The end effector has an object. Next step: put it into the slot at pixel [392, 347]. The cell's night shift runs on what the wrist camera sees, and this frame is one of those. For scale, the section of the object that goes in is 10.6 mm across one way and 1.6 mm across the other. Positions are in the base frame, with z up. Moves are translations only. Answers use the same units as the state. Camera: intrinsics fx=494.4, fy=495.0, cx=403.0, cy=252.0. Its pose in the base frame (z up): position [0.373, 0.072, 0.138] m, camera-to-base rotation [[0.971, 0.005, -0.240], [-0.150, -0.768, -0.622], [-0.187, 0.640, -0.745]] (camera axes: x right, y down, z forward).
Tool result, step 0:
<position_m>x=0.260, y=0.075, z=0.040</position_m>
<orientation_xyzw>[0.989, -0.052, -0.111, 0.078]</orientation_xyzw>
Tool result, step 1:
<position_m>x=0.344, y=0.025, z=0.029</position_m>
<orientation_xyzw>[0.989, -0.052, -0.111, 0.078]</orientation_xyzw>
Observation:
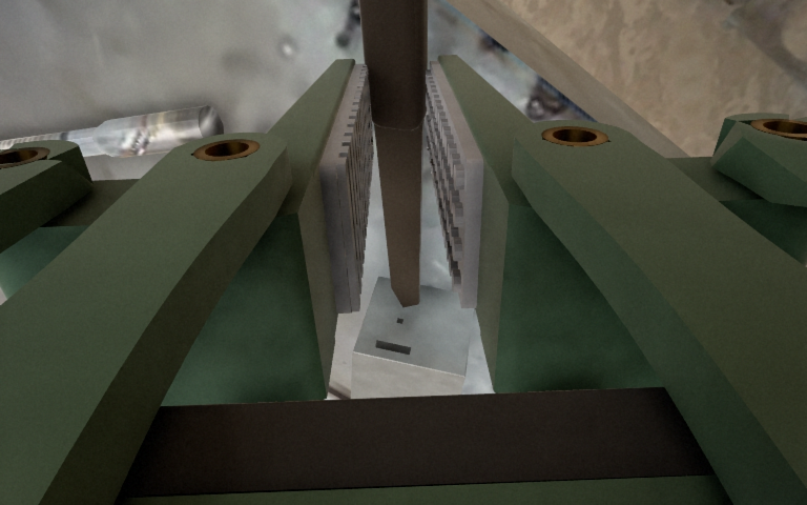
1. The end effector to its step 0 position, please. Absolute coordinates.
x=0.260, y=0.075, z=0.040

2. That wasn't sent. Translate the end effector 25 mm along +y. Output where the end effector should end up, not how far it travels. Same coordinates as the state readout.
x=0.344, y=0.050, z=0.029

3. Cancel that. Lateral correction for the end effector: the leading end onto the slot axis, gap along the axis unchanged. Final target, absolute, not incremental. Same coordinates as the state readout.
x=0.343, y=0.025, z=0.046
